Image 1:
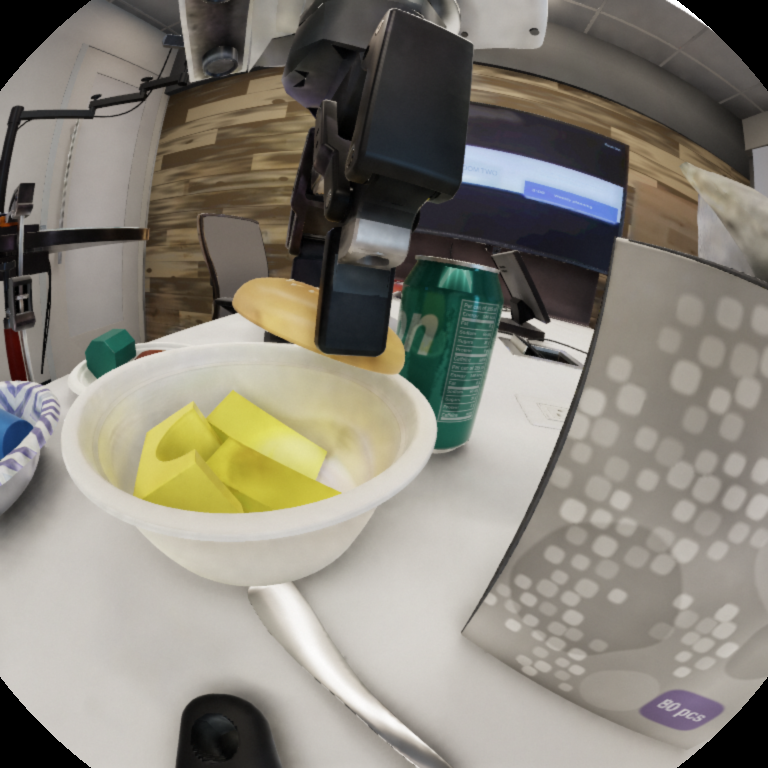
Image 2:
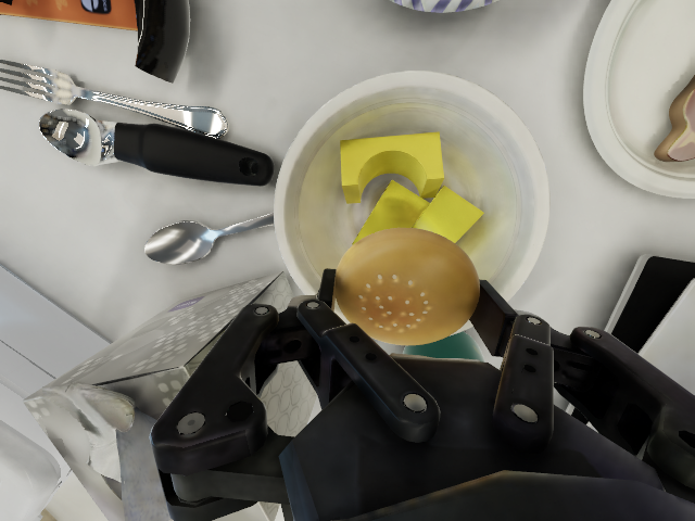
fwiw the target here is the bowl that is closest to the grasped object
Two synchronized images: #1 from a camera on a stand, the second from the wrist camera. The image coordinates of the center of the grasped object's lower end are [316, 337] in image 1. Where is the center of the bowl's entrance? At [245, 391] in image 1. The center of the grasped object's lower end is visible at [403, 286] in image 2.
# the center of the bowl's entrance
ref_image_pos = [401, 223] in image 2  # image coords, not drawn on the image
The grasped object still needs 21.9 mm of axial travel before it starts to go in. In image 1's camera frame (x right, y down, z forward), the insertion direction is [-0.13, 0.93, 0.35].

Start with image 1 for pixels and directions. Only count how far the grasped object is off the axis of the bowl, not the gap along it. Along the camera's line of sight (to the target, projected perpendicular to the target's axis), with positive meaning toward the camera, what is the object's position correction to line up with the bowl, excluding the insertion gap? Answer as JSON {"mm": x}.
{"mm": 7.3}
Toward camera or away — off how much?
7.3 mm away from the camera.
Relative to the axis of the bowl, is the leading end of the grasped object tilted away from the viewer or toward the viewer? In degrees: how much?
toward, 4°
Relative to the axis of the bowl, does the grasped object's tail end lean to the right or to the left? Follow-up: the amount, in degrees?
right, 19°
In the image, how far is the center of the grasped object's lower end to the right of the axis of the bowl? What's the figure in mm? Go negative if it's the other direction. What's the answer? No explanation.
28.9
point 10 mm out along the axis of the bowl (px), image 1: [245, 368]
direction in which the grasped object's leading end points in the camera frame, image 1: [-0.42, 0.89, 0.18]
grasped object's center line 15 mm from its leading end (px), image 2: [403, 307]
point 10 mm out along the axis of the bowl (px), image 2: [402, 227]
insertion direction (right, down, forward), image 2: [0.15, -0.31, 0.94]
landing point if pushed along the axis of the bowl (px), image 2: [402, 272]
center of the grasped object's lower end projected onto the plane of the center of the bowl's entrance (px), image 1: [313, 385]
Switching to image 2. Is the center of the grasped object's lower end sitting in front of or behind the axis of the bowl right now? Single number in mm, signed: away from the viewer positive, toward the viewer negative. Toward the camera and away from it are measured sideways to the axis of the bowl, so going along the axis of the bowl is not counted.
29.7
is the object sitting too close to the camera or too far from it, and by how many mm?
too far from the camera, 29.7 mm
